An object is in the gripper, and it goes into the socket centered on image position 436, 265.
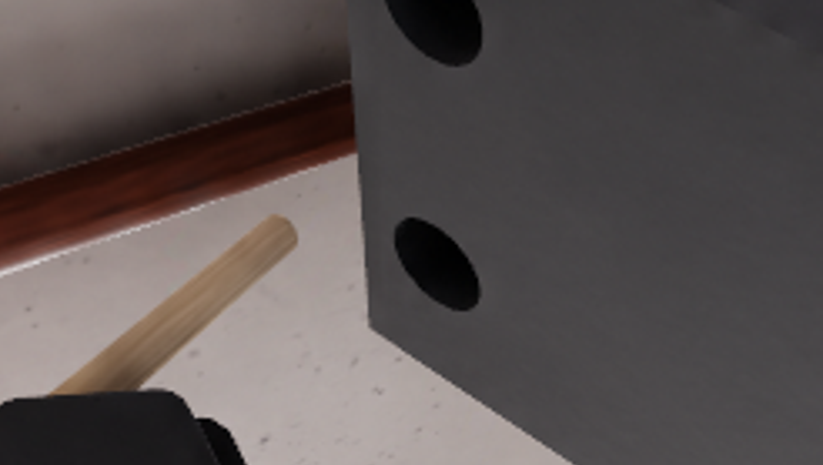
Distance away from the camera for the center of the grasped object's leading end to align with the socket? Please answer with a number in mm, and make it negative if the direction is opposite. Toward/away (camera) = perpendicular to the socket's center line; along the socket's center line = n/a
-6

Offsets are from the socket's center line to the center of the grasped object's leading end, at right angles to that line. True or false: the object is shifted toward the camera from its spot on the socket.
False

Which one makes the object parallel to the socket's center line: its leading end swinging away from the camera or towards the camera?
Away

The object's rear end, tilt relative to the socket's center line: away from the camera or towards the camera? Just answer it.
Away

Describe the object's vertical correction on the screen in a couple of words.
Move it down

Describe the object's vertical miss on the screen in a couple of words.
Too far up

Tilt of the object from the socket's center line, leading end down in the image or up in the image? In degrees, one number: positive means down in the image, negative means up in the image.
-0.3
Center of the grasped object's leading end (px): [288, 226]
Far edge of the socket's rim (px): [414, 281]
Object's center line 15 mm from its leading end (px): [150, 344]
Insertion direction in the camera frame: [0.68, -0.62, 0.39]
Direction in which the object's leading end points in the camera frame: [0.72, -0.65, 0.25]
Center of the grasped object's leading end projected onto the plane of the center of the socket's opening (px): [327, 194]
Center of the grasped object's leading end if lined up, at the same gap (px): [397, 299]
